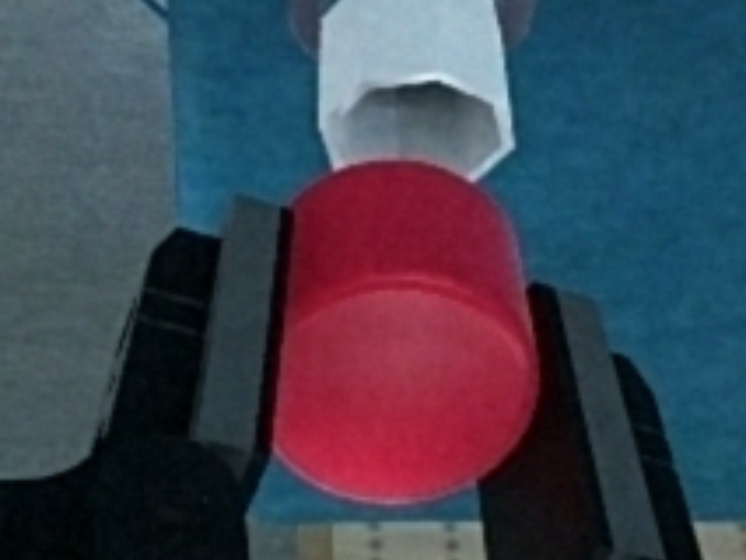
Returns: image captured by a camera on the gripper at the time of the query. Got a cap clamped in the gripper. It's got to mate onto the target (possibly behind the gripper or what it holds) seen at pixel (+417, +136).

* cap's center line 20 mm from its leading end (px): (395, 395)
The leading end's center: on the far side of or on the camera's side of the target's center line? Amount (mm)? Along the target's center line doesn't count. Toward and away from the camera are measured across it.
far side, 4.4 mm
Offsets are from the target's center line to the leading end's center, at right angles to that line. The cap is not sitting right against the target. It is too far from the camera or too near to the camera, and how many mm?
Too far from the camera, by 4.4 mm.
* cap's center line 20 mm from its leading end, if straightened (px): (395, 439)
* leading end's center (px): (391, 270)
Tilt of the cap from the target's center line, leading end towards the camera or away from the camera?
away
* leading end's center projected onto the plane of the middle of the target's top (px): (388, 159)
